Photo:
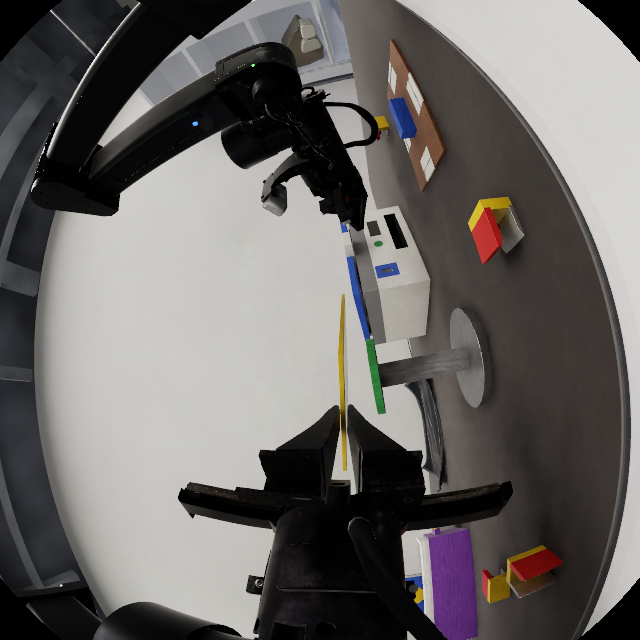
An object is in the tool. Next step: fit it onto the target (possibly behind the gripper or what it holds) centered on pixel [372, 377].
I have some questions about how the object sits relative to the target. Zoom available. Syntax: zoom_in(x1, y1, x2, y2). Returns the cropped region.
zoom_in(190, 200, 480, 490)
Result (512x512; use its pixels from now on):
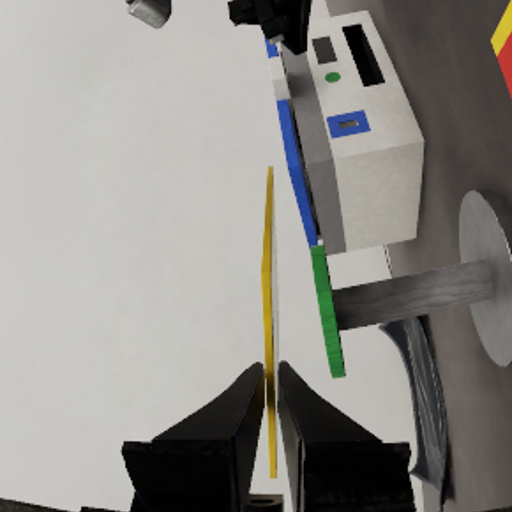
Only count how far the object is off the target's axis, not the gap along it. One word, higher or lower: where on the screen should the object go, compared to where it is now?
lower
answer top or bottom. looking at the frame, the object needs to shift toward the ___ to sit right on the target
bottom
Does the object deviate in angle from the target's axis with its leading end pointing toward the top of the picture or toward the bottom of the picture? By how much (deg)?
8 degrees down
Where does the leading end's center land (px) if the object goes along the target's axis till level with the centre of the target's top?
[318, 295]
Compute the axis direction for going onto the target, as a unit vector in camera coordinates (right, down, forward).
[0.96, -0.19, -0.18]
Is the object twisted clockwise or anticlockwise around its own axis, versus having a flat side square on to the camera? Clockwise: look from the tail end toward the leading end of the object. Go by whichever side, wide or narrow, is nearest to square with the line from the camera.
Clockwise
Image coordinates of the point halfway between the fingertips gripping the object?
[272, 366]
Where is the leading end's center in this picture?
[276, 302]
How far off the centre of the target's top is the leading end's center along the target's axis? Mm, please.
21.5 mm
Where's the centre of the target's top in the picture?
[322, 312]
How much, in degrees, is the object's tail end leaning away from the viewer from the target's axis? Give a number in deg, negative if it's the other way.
-6
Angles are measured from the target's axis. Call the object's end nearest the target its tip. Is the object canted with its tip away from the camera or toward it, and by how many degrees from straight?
Tip away from the camera, 6°
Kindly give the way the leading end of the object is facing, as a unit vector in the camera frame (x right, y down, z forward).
[0.99, -0.04, -0.11]
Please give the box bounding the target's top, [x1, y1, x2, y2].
[310, 247, 332, 379]
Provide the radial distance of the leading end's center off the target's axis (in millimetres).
19.6
